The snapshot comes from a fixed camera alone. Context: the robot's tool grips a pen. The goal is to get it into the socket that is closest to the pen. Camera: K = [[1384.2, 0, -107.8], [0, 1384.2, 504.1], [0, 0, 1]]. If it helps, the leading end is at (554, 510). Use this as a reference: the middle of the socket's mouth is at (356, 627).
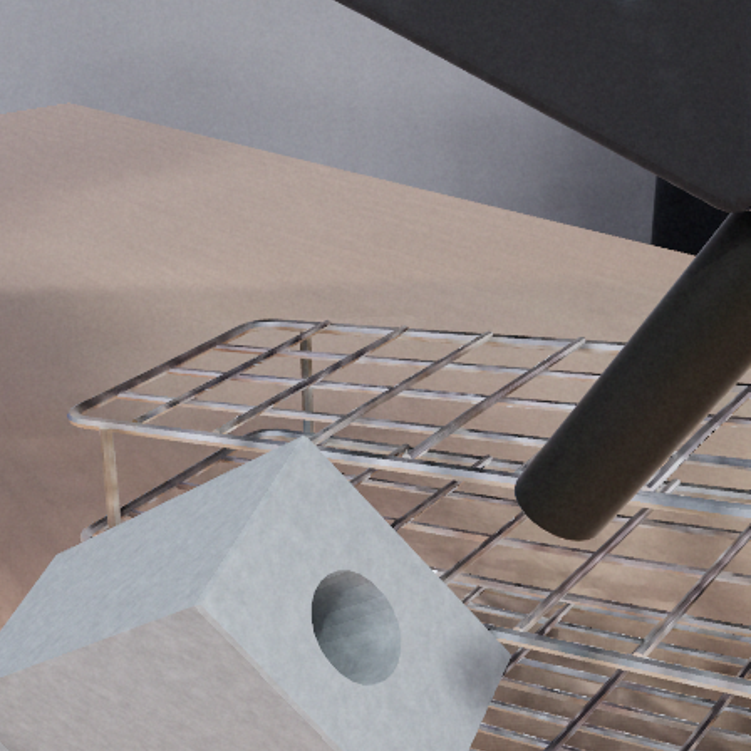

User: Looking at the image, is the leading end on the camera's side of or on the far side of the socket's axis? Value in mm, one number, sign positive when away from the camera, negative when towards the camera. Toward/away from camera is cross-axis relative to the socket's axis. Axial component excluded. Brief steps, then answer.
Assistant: Leading end at (554, 510), socket at (356, 627)
Gap along the axis ≈ 27.1 mm
Pushed straight in, it lands at (323, 589)
Its miss has a component of 17.9 px towards the camera
Scale that way ≈ 7.07 px/mm
Offset = 17.9 / 7.07 = 2.5 mm
=> -2.5

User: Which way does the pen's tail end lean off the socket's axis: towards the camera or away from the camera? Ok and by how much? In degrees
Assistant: 4° towards
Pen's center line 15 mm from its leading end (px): (663, 379)
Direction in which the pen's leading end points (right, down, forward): [-0.21, 0.67, 0.71]
